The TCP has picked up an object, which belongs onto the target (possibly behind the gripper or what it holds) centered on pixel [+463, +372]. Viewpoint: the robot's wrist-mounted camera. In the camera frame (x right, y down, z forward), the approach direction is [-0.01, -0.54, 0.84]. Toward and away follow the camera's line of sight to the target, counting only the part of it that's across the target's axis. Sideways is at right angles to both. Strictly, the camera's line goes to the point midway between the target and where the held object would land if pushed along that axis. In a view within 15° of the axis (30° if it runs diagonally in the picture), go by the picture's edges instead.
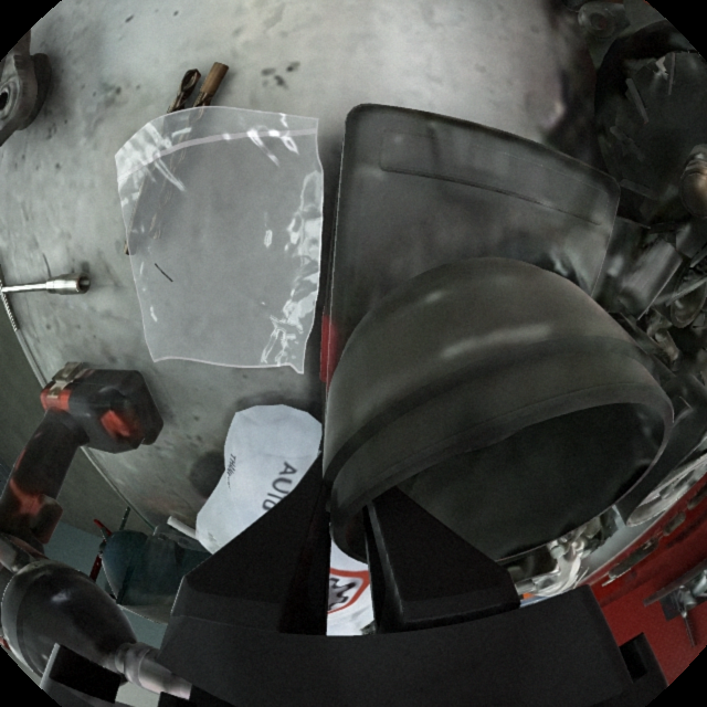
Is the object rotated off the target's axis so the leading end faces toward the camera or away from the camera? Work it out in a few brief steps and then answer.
Leading end at [470, 384]
50 mm back along its center line: [506, 484]
If it were straight, that would be at [511, 477]
The difference has a component of 4.5 px away from the camera
At about 1.35 px/mm, that's 4.5 / 1.35 = 3.3 mm
Its back end leans asin(3.3 / 50) = 4° that way, so its leading end points toward the camera
So: toward
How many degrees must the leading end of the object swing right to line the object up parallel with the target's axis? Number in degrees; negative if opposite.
-3
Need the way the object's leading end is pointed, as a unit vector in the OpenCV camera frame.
[0.00, -0.61, 0.79]
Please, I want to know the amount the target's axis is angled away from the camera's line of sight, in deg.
41°
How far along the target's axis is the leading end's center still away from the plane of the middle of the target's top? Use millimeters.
10.4 mm
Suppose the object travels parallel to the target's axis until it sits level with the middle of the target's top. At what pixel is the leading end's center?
[464, 370]
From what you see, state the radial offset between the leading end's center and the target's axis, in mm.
1.1 mm
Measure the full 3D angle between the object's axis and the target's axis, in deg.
5°
